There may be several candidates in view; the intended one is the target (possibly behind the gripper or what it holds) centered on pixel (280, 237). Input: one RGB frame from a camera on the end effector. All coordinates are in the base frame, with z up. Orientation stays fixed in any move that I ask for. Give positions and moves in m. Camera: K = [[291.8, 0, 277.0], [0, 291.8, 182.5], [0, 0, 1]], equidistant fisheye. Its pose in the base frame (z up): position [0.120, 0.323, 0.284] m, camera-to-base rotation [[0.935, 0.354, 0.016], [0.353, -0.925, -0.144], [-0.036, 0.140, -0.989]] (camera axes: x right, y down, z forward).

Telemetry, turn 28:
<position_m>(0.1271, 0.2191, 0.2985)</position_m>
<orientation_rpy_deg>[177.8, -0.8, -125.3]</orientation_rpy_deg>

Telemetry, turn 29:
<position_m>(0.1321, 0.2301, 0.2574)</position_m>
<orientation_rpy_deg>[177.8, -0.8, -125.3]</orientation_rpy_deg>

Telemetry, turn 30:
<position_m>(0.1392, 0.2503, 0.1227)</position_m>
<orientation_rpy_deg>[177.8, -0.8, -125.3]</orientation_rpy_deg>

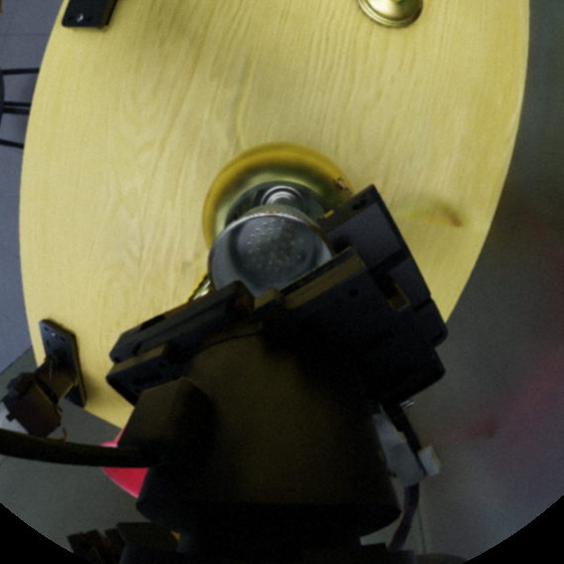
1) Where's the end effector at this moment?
(0.1392, 0.2503, 0.1227)
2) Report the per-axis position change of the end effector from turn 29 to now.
(0.0071, 0.0202, -0.1347)
